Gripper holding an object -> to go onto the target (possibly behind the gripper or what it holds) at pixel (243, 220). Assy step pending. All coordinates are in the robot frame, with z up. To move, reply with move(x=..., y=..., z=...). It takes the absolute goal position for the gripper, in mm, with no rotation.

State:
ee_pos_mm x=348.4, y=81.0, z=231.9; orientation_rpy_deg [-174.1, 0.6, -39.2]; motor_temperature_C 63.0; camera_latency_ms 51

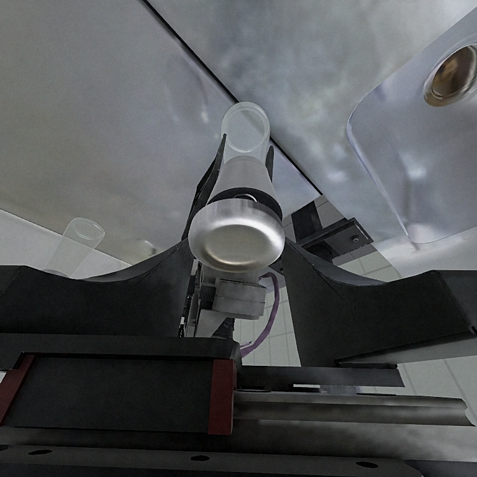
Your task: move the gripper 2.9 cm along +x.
move(x=377.4, y=81.0, z=231.9)
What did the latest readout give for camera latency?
51 ms
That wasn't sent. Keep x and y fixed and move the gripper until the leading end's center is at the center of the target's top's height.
move(x=348.4, y=81.0, z=211.8)
